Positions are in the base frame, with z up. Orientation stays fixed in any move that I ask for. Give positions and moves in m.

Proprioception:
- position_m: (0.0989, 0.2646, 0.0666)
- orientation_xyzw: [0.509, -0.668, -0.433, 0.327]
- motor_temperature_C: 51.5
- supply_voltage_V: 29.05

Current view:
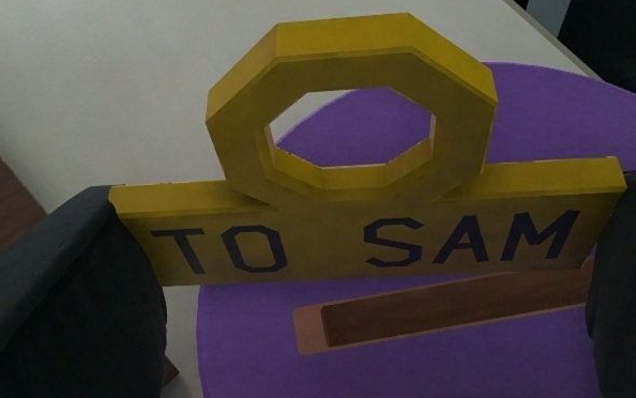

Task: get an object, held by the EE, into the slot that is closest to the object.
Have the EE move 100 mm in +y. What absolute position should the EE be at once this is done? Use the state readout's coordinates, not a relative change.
(0.0989, 0.3646, 0.0666)
